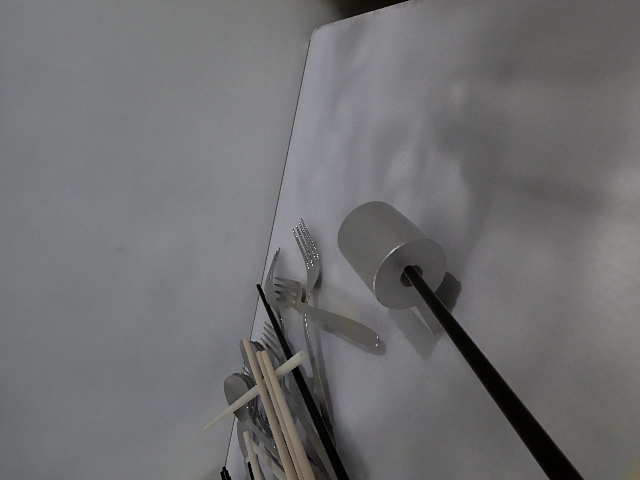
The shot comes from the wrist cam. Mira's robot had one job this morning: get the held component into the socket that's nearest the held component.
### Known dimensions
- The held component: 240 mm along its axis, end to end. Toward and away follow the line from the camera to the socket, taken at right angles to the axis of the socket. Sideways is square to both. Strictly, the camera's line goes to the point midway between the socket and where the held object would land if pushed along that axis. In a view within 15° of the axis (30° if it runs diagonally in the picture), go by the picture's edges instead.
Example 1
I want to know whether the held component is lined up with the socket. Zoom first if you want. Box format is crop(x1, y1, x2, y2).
crop(370, 220, 470, 320)
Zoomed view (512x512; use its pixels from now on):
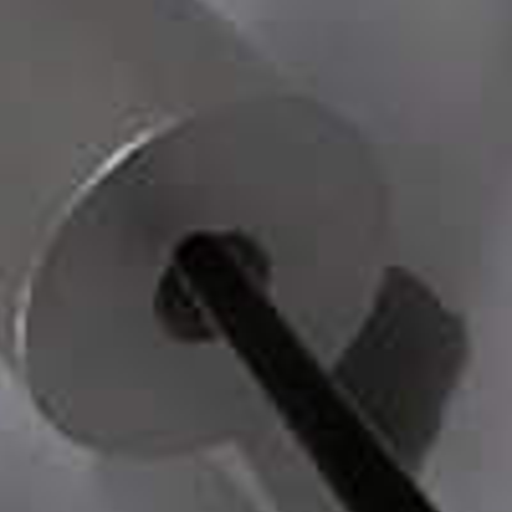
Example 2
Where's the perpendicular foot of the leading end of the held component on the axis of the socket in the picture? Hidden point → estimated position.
[229, 304]
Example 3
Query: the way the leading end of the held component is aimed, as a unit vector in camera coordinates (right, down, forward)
[-0.19, -0.43, 0.88]
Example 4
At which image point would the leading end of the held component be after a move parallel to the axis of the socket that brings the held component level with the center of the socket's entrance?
[178, 234]
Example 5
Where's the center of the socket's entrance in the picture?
[212, 287]
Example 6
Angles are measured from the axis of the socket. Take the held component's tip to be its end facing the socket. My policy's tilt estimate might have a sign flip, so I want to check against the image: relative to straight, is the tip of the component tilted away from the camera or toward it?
The tip is tilted away from the camera.
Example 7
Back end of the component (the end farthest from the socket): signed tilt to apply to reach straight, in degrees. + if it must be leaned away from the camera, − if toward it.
7°
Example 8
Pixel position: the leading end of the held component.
[195, 251]
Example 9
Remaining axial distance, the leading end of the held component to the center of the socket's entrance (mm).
2.7 mm
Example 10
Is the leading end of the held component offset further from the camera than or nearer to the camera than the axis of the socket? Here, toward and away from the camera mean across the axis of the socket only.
Nearer
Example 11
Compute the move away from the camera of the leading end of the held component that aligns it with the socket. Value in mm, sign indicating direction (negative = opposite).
7.1
